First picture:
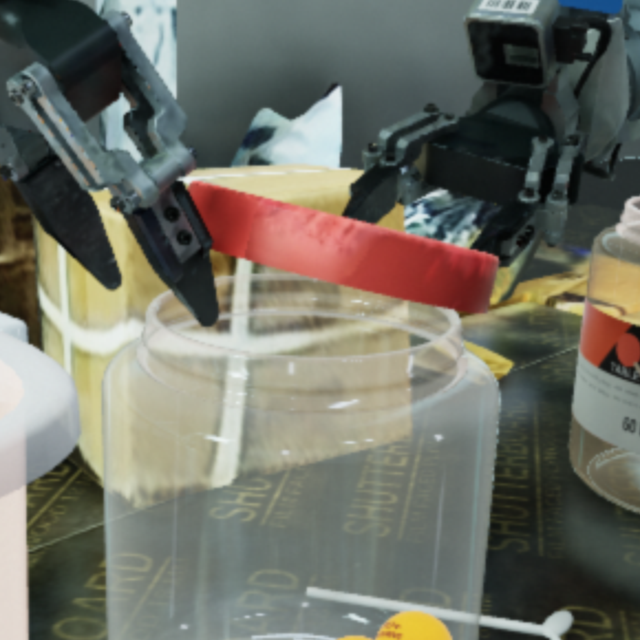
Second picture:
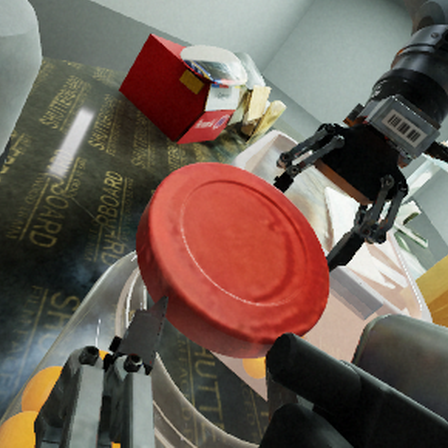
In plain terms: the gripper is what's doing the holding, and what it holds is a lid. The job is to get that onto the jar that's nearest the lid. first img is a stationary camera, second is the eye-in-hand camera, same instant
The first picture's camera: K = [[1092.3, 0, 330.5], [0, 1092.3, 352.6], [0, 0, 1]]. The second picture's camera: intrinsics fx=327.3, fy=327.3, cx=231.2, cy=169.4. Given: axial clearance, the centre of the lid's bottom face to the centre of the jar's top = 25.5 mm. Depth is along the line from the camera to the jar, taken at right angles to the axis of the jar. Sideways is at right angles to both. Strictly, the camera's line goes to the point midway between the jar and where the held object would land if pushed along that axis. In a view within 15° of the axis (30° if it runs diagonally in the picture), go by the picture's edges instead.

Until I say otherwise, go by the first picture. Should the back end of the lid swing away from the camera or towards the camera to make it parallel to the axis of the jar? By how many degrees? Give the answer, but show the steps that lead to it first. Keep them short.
If it were straight, the lid would be seen about 76° from end-on
It's seen about 87° from end-on
Its back end leans 87 - 76 = 11° away from the camera, so its leading end points towards the camera
So: towards, 11°

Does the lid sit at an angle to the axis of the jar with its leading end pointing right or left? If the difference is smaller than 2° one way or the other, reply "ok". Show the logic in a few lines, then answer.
Leading end at (332, 273)
20 mm back along its center line: (344, 224)
If it were straight, that would be at (334, 224)
The difference has a component of 10.2 px right
At about 2.5 px/mm, that's 10.2 / 2.5 = 4.1 mm
Its back end leans asin(4.1 / 20) = 12° that way, so its leading end points left
So: left

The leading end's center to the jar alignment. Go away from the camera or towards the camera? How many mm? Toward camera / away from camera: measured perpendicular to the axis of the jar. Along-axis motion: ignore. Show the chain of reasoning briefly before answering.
The first picture: leading end at (332, 273), jar at (304, 310)
The second picture: leading end at (231, 253), jar at (237, 321)
Let g be the gap along the axis, d the offset away from the first picture's camera, and s the offset to the right in the first picture
s ≈ 10.9 mm
In the first picture it looks 15.4 mm out along the axis: 0.96 g + 0.27 d = 15.4
In the second picture it looks -33.9 mm across the axis (down is positive): 0.85 d - 0.52 s = -33.9
Solving: g = 25.4 mm, d = -33.2 mm
So: away, 33.2 mm
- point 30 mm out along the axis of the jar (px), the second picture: (266, 293)
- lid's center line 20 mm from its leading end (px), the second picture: (246, 236)
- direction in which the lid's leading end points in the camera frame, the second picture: [-0.46, 0.67, 0.58]
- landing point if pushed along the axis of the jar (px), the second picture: (210, 276)
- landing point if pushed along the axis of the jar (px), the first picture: (329, 333)

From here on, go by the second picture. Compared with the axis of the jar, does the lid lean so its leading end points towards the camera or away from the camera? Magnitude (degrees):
away, 16°

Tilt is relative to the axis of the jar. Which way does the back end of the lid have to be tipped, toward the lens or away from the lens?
Away from the lens
